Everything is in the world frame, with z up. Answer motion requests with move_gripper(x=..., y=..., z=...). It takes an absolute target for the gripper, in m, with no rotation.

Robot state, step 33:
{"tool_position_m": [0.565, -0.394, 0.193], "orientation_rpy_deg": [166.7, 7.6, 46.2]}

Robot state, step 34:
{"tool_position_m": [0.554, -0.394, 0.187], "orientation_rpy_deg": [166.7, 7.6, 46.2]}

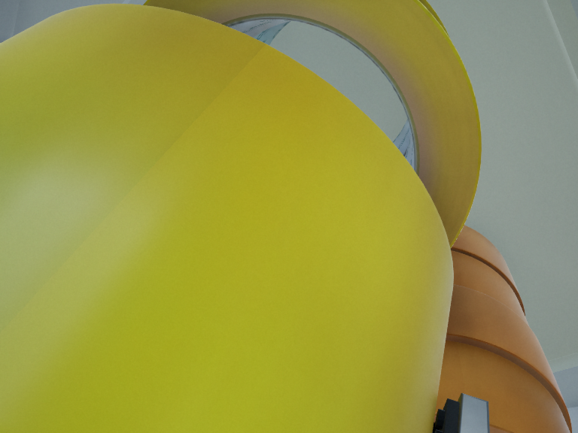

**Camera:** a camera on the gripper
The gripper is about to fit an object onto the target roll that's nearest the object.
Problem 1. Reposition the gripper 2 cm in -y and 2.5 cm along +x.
move_gripper(x=0.579, y=-0.414, z=0.187)
